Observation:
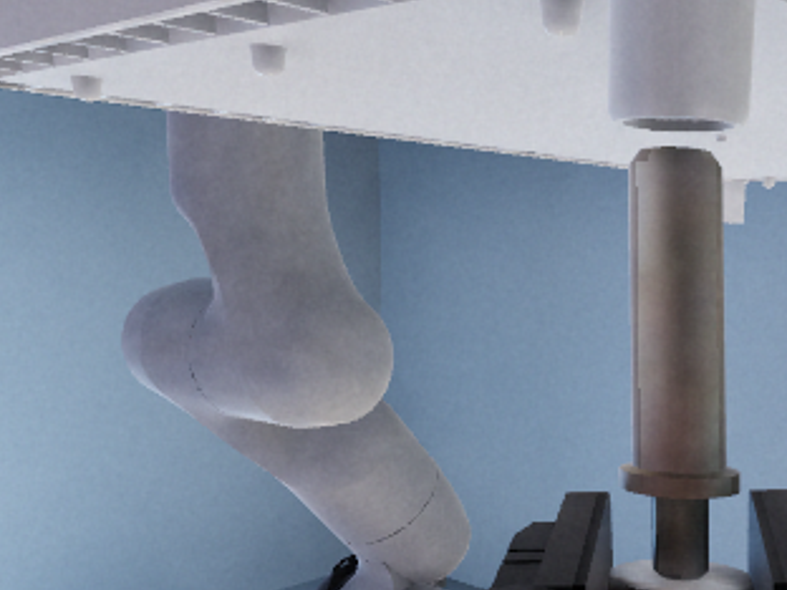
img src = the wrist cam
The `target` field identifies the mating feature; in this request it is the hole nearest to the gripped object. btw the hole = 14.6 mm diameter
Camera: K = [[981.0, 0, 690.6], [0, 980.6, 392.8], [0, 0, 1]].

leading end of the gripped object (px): [675, 149]
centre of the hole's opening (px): [678, 125]
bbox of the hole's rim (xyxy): [625, 118, 731, 131]
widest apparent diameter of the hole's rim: 106 px
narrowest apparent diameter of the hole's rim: 13 px
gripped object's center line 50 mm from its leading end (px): [668, 482]
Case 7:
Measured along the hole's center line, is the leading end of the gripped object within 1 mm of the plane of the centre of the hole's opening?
no
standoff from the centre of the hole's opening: 3.1 mm
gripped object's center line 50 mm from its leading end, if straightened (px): [666, 483]
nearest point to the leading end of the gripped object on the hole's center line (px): [678, 147]
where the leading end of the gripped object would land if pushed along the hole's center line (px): [675, 127]
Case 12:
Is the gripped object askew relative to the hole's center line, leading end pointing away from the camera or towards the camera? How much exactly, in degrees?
0°
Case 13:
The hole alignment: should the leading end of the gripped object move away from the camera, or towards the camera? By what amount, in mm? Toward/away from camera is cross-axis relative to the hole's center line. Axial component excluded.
Can't tell exactly from this view: somewhere between 6.0 mm towards and 7.0 mm away. A closer look or another angle would help.
